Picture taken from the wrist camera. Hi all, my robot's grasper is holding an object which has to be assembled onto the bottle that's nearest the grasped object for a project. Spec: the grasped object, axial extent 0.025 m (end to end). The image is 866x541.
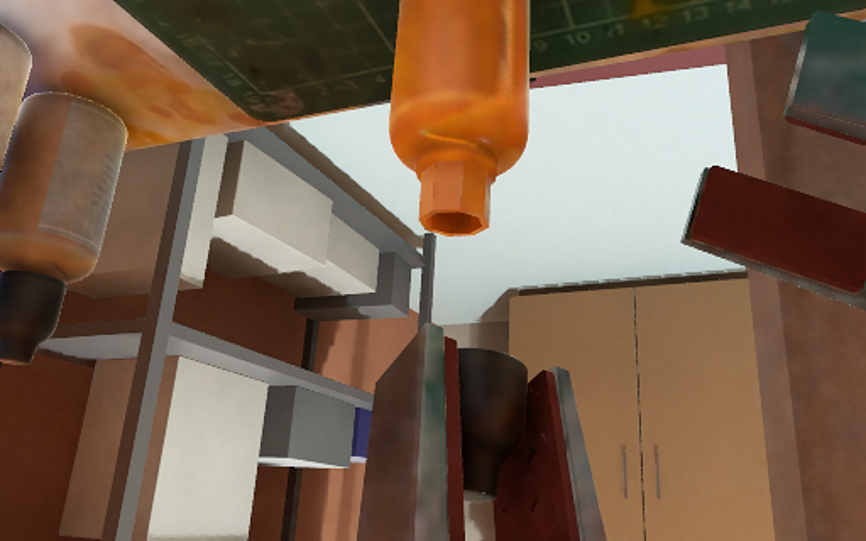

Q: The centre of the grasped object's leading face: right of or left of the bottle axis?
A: right
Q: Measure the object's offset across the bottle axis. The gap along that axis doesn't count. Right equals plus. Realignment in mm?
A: -6.2 mm
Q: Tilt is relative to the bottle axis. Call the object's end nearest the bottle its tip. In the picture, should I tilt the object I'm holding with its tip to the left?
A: Yes
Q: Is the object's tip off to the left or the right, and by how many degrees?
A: The right, 3°
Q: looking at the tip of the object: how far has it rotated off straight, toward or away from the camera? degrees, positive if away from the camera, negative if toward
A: +10°
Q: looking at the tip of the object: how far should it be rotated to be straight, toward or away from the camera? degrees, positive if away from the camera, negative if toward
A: -10°
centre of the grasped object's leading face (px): [478, 366]
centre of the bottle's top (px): [453, 223]
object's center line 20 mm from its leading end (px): [469, 469]
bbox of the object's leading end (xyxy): [429, 346, 528, 384]
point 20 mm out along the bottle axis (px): [449, 314]
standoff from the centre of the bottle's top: 30.2 mm
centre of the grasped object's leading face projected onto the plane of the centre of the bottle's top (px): [483, 224]
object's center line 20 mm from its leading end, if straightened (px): [474, 472]
